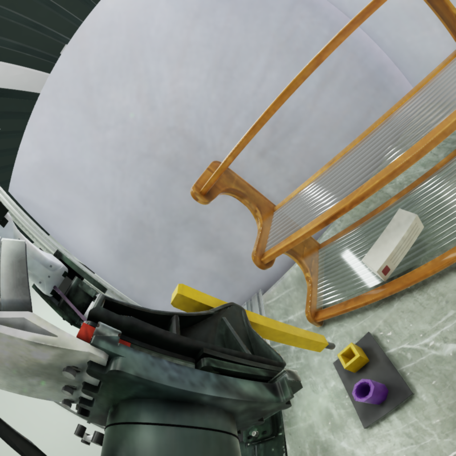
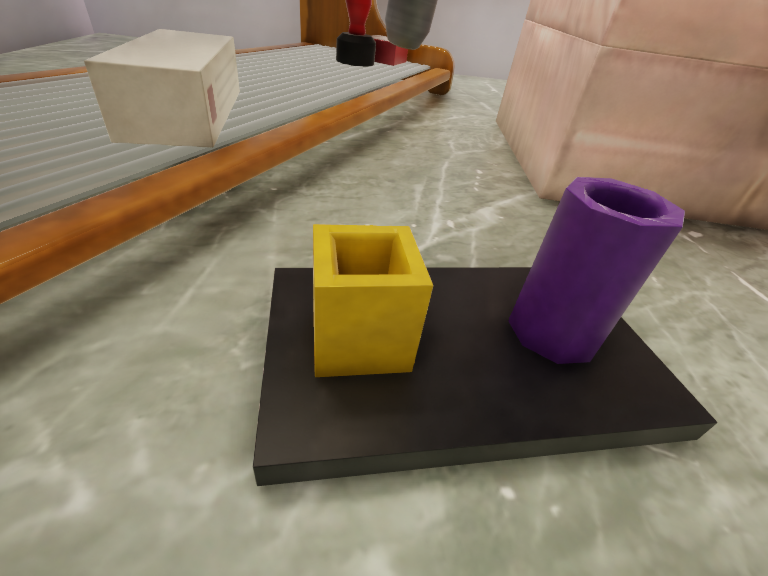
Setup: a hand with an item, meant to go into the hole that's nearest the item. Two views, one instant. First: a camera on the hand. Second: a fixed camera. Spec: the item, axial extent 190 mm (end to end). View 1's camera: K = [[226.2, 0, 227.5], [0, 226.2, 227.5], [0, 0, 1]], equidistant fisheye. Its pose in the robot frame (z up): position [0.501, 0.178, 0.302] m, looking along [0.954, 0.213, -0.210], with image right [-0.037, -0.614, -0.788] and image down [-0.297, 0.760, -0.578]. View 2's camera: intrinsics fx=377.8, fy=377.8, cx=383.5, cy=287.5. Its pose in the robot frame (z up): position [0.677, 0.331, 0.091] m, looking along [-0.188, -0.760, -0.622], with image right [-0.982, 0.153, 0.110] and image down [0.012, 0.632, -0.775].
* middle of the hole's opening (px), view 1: (348, 355)
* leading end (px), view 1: (333, 346)
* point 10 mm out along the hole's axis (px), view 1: (344, 353)
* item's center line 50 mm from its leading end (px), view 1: (305, 339)
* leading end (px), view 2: (402, 44)
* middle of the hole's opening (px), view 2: (368, 251)
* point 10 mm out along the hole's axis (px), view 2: (372, 214)
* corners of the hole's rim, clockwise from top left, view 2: (331, 233), (396, 234), (409, 272), (335, 273)
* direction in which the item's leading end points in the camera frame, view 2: [-0.22, 0.69, 0.69]
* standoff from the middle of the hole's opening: 42.3 mm
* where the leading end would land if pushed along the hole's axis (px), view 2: (378, 245)
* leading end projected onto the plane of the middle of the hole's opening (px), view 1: (350, 355)
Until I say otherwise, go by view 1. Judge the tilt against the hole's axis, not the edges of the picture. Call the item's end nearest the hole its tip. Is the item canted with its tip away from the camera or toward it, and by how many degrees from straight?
Tip away from the camera, 2.2°
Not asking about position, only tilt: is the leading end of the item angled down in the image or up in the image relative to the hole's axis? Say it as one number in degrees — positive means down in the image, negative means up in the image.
-8.5
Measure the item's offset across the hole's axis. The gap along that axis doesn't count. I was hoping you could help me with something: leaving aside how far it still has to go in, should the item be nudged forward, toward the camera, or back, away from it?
back
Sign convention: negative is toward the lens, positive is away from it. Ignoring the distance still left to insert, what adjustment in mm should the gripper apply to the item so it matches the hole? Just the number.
3.9
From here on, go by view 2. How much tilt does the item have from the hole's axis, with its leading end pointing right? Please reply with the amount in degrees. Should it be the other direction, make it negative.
-6.7
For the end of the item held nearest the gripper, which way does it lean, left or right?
right
